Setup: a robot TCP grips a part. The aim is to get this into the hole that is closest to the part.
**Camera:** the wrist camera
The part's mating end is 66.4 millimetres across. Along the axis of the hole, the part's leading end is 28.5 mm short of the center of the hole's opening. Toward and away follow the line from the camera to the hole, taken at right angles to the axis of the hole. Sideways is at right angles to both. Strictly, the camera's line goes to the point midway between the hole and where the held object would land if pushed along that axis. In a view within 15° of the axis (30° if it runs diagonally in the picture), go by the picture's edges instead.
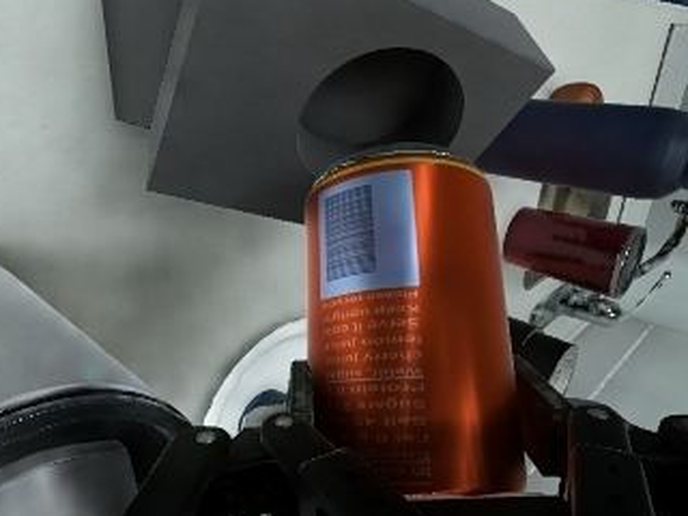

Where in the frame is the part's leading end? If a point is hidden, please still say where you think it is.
[393, 179]

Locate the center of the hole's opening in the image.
[379, 129]

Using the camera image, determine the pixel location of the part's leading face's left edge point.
[322, 190]

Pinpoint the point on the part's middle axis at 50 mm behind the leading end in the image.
[401, 313]

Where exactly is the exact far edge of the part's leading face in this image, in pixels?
[408, 207]

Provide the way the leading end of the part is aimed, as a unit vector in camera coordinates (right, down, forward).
[-0.01, -0.97, 0.25]

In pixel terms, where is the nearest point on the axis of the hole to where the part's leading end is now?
[397, 179]

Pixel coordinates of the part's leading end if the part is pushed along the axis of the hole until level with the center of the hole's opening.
[376, 130]

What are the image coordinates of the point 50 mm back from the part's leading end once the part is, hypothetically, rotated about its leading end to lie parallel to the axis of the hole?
[432, 291]

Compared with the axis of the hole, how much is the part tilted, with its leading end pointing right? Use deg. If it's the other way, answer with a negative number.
+14

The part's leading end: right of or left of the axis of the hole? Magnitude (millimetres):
Left, 1.2 mm

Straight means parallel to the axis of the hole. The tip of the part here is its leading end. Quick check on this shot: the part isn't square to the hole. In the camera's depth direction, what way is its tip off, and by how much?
Toward the camera, 16°

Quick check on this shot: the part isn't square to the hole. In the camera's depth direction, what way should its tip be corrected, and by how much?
Away from the camera, 16°

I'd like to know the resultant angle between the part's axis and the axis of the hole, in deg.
21 degrees
